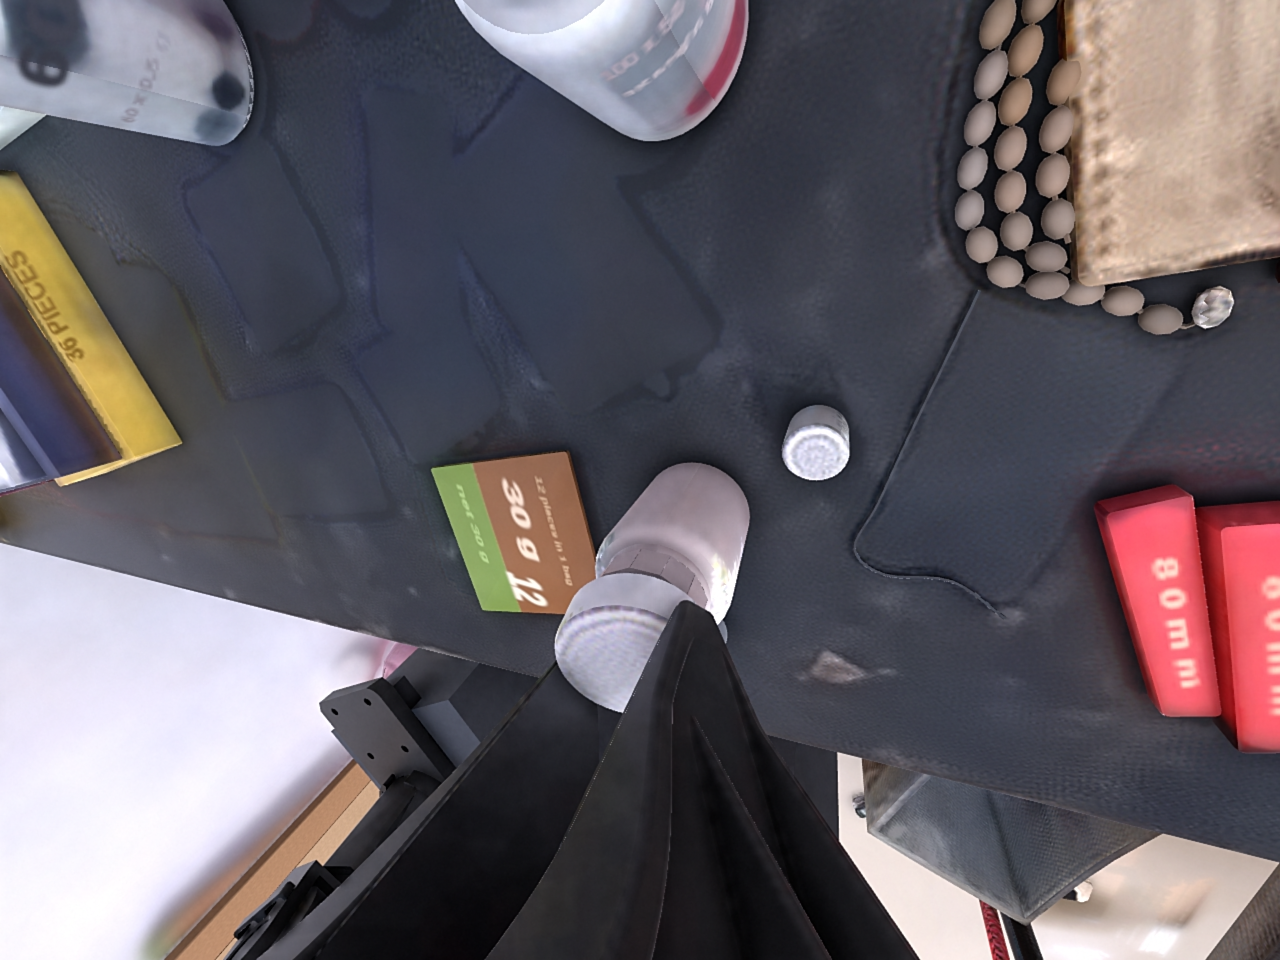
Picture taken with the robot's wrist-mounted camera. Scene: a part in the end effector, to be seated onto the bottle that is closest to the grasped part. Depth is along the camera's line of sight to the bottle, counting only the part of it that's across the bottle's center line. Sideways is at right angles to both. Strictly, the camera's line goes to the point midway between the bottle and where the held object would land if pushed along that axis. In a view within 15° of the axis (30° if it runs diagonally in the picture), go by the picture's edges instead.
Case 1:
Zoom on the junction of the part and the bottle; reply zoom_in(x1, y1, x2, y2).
zoom_in(550, 540, 750, 740)
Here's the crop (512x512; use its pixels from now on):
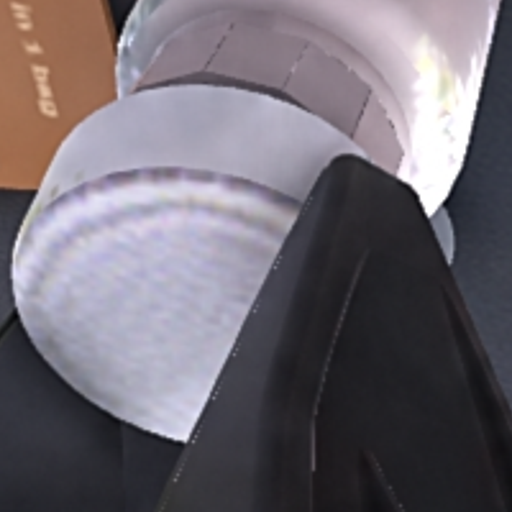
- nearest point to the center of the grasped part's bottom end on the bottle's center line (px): (224, 222)
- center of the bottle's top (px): (234, 203)

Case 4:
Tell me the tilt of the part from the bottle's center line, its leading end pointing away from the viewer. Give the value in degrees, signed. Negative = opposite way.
-0.4

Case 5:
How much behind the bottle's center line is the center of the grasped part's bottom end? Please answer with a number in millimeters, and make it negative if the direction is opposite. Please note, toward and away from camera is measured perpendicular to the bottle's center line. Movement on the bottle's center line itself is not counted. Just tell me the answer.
0
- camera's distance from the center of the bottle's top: 13.8 cm
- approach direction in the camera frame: [0.32, -0.39, 0.86]
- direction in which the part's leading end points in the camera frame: [0.18, -0.46, 0.87]
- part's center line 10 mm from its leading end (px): (207, 296)
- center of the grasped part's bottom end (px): (226, 220)

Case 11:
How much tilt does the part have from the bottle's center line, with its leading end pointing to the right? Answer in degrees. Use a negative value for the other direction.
-9.3

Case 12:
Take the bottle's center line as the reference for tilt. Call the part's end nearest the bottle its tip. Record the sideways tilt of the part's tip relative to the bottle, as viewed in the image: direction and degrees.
Left, 9.3°
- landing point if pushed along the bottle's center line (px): (235, 201)
